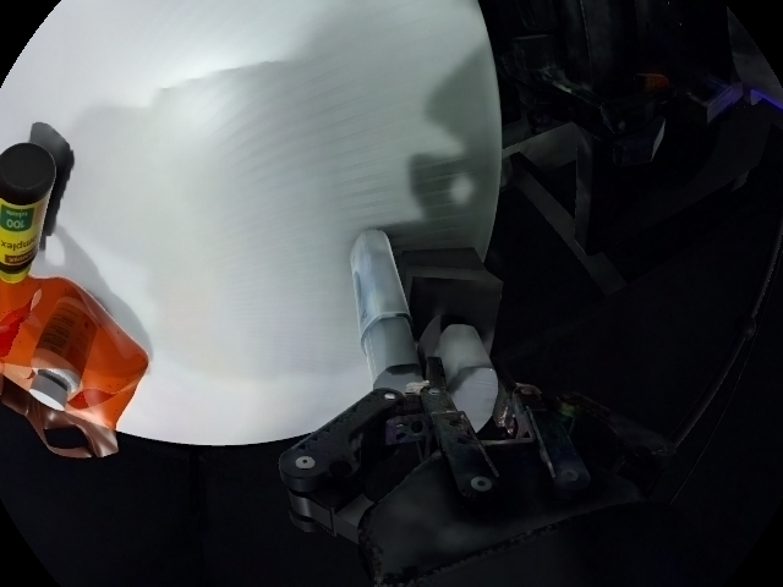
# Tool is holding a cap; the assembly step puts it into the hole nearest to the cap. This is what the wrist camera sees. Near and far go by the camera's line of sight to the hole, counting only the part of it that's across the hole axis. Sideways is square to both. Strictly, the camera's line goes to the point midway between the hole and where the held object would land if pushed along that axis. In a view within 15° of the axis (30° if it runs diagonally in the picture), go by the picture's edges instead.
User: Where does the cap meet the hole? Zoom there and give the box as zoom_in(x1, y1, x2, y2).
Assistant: zoom_in(390, 270, 540, 420)
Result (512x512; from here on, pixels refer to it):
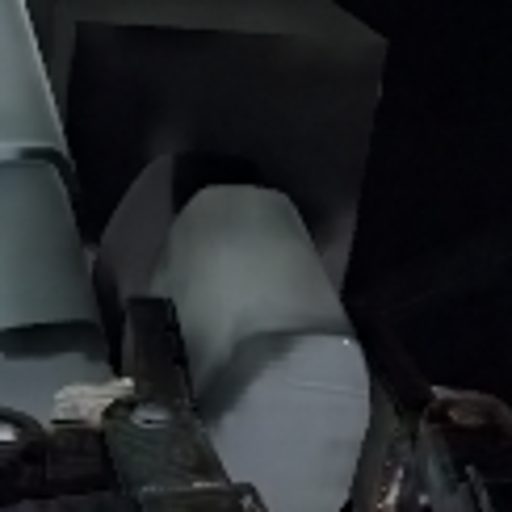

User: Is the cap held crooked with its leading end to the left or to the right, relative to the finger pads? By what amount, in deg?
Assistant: 1° left
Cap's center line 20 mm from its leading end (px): [242, 364]
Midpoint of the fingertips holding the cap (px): [245, 357]
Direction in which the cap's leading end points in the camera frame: [0.03, -0.32, 0.95]

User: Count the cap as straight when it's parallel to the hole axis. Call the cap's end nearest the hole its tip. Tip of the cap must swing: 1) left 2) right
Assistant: 1

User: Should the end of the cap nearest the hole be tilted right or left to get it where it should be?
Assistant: left
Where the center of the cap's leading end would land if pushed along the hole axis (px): [209, 269]

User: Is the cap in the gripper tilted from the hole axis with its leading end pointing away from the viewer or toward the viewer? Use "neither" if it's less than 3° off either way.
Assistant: neither
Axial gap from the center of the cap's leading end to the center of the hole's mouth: 13 mm
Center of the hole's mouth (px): [186, 280]
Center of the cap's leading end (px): [223, 303]
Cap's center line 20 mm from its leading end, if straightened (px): [249, 361]
